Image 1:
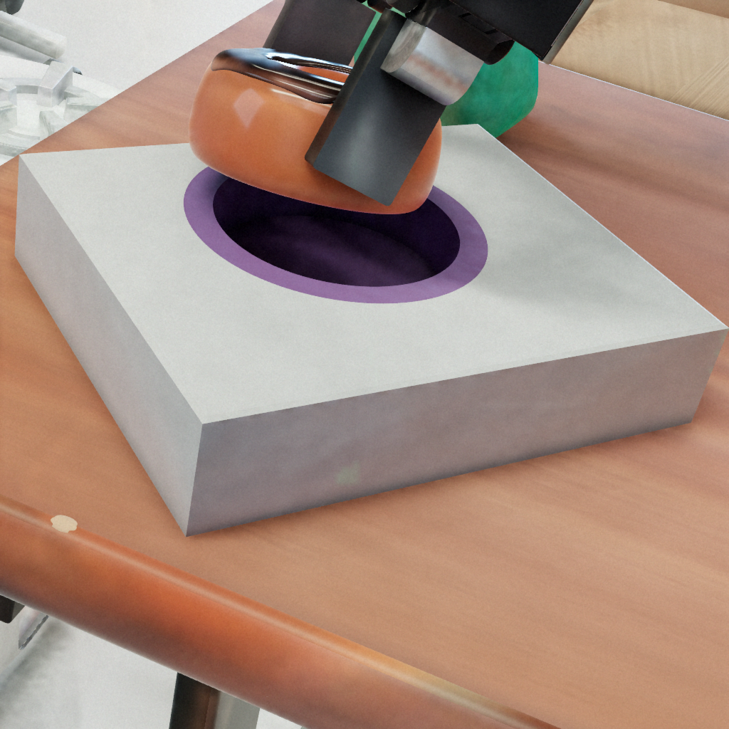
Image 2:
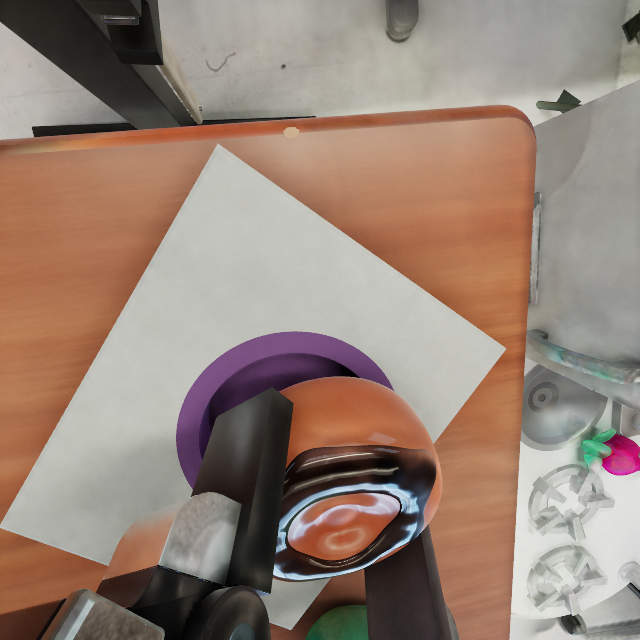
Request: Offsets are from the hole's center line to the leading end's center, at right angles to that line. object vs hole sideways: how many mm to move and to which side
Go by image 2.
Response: 9.6 mm, left
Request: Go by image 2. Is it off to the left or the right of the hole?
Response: right
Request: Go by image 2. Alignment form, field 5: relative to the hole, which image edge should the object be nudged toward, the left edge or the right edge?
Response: Left edge
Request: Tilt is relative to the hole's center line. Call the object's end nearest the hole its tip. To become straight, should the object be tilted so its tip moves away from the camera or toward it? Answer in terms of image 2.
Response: It should be tilted so its tip moves away from the camera.
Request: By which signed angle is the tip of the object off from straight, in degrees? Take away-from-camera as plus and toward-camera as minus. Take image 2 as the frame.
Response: -16°
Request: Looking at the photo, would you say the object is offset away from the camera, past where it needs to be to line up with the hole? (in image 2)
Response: No
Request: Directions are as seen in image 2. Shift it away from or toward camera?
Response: Away
